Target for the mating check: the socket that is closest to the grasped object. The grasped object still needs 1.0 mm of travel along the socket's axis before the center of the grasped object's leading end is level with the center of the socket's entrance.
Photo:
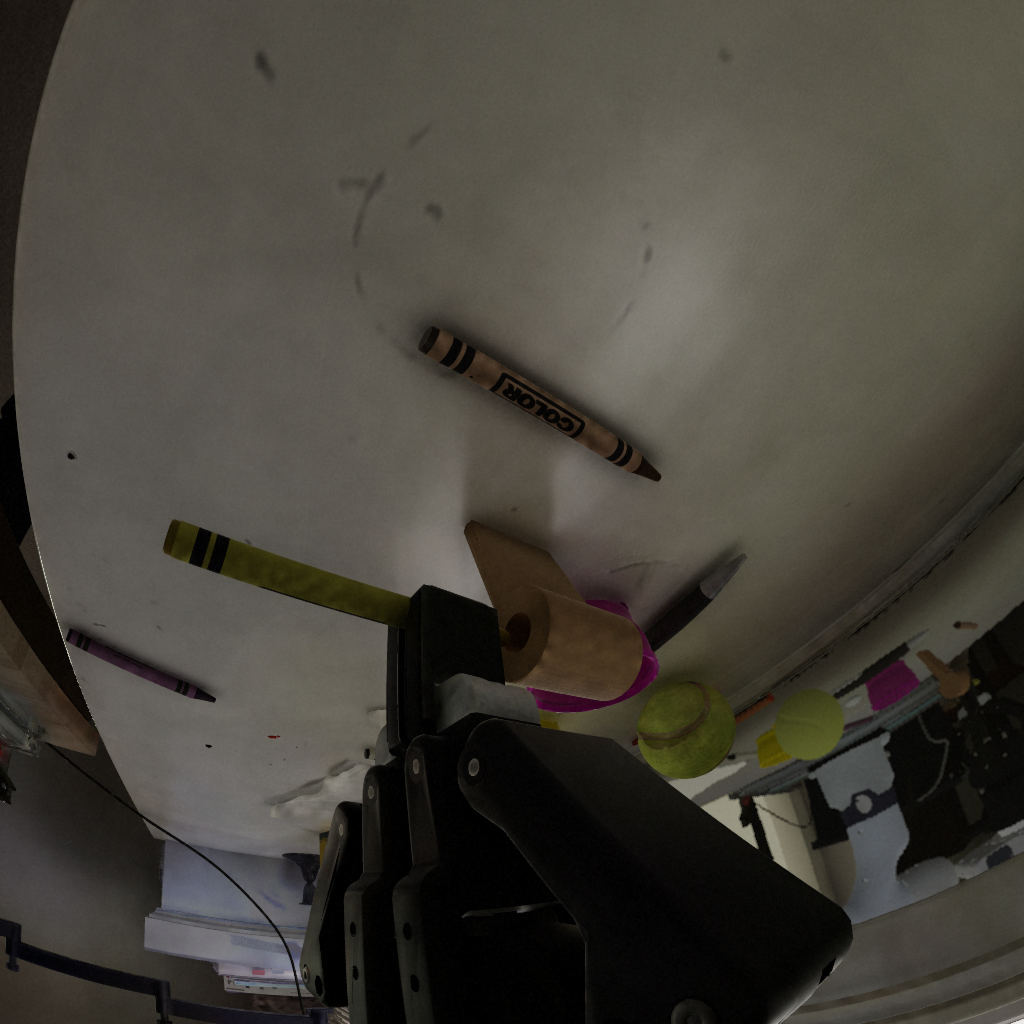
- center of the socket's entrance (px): x=516, y=632
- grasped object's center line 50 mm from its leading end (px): x=329, y=590
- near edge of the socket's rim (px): x=529, y=636
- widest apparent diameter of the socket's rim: 42 px
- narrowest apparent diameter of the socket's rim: 25 px
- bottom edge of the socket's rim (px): x=510, y=653
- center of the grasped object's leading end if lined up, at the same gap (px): x=513, y=632
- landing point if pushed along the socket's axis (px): x=508, y=640
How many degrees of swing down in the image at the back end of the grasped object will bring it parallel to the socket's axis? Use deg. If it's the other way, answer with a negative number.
-1
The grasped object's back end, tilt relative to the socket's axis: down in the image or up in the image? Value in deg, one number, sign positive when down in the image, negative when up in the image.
1
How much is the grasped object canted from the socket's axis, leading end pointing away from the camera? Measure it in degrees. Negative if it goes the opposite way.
1
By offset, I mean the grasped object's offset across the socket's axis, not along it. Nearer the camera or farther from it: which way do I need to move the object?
Nearer the camera.
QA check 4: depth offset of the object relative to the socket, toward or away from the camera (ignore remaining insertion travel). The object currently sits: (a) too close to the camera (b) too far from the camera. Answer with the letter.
b
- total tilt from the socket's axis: 2°
